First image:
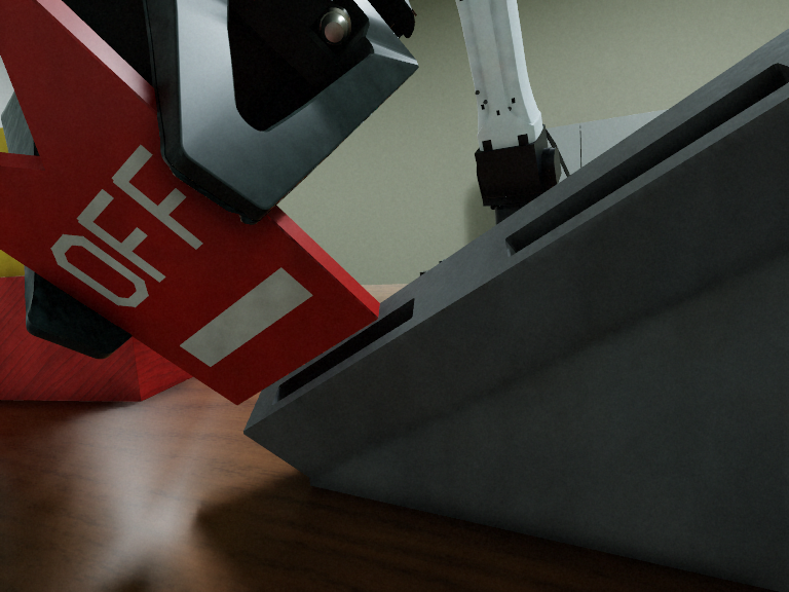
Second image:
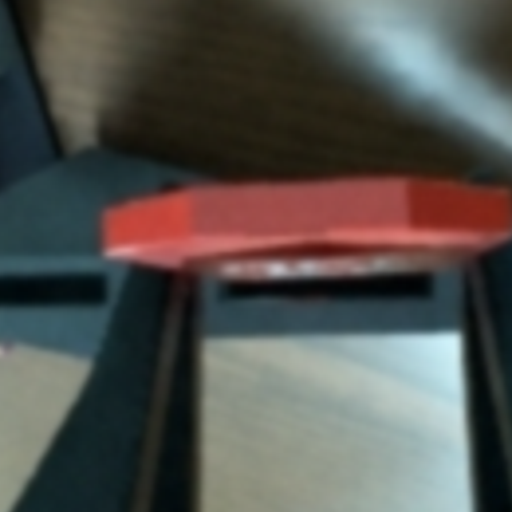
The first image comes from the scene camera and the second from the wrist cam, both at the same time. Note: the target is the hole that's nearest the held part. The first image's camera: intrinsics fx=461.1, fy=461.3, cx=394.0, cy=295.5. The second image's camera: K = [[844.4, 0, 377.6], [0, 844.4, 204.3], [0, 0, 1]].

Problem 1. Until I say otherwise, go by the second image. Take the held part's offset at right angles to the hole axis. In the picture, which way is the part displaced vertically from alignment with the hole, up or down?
Up

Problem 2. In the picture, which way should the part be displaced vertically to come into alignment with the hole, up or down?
Down

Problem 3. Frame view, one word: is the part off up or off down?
up

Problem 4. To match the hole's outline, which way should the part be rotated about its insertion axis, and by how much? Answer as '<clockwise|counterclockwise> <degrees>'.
clockwise 1.7

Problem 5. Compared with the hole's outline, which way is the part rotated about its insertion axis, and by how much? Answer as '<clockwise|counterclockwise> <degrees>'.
counterclockwise 1.7

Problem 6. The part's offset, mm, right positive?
2.7 mm

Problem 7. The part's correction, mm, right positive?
-2.7 mm

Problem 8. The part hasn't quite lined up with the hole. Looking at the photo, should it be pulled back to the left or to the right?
It should be pulled back to the left.

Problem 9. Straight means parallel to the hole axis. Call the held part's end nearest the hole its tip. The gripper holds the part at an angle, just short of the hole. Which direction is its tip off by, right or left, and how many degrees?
Right, 2.5 degrees

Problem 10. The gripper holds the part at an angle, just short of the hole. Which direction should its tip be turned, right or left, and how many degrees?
Left, 2.5 degrees

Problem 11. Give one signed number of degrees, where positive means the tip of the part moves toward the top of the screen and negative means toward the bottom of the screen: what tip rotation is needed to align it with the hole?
3.0

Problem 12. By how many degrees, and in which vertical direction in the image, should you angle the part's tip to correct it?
3.0° up

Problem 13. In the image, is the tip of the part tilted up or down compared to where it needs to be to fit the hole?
down
